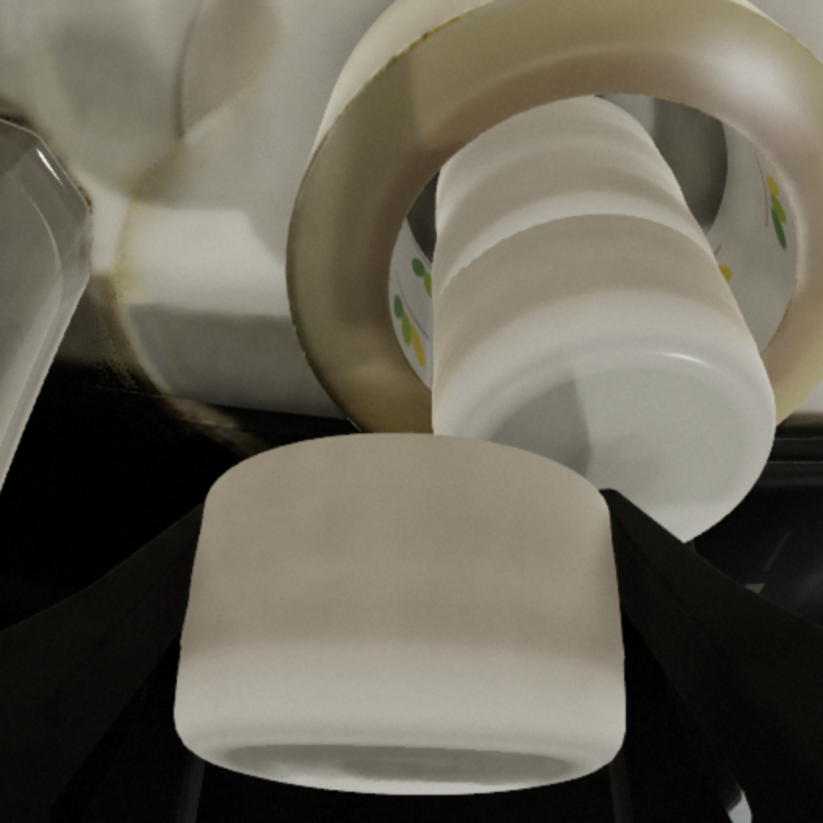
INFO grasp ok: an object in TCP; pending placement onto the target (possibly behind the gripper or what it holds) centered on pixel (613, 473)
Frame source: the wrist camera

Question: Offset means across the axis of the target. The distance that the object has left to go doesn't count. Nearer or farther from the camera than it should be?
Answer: nearer
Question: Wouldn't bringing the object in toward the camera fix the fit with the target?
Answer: No
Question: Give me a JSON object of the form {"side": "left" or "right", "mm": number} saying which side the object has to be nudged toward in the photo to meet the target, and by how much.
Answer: {"side": "right", "mm": 29.3}
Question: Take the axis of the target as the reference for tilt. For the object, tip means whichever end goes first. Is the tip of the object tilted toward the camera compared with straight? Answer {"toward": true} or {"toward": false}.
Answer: {"toward": true}
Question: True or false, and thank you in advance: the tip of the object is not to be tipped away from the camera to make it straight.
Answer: False
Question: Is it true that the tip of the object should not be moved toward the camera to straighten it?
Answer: Yes
